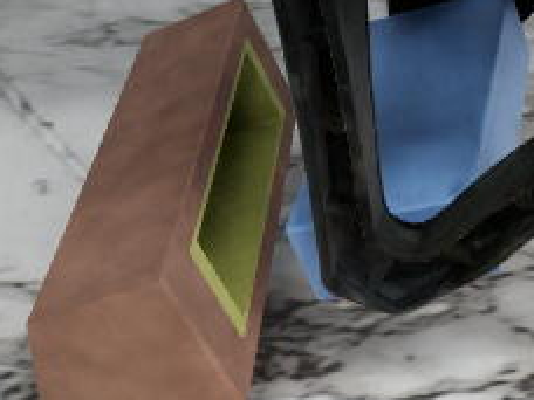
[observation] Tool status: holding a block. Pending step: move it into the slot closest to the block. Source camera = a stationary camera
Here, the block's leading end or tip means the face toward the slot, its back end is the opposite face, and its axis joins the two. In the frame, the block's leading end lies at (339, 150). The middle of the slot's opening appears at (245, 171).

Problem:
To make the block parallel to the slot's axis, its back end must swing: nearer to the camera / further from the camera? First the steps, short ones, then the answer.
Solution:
If it were straight, the block would be seen about 75° from end-on
It's seen about 69° from end-on
Its back end leans 75 - 69 = 6° nearer to the camera, so its leading end points further from the camera
Answer: Further
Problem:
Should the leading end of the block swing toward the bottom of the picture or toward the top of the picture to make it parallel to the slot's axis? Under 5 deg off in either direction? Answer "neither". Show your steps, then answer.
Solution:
Leading end at (339, 150)
20 mm back along its center line: (454, 127)
If it were straight, that would be at (452, 111)
The difference has a component of 15.2 px toward the bottom of the picture
At about 6.23 px/mm, that's 15.2 / 6.23 = 2.4 mm
Its back end leans asin(2.4 / 20) = 7° that way, so its leading end points toward the top of the picture
Answer: Down
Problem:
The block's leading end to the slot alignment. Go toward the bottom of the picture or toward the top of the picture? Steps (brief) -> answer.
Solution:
Leading end at (339, 150), slot at (245, 171)
Gap along the axis ≈ 16.8 mm
Pushed straight in, it lands at (249, 181)
Its miss has a component of 11.8 px toward the bottom of the picture
Scale that way ≈ 5.87 px/mm
Offset = 11.8 / 5.87 = 2.0 mm
Answer: Up
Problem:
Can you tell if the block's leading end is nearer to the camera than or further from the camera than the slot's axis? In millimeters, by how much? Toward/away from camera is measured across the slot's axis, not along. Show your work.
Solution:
Leading end at (339, 150), slot at (245, 171)
Gap along the axis ≈ 16.8 mm
Pushed straight in, it lands at (249, 181)
Its miss has a component of 0.6 px further from the camera
Scale that way ≈ 1.93 px/mm
Offset = 0.6 / 1.93 = 0.3 mm
Answer: Further, 0.3 mm
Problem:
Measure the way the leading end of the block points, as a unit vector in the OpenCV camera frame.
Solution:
[-0.90, 0.15, 0.41]
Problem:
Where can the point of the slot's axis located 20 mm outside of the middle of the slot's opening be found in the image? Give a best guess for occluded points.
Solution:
(352, 133)
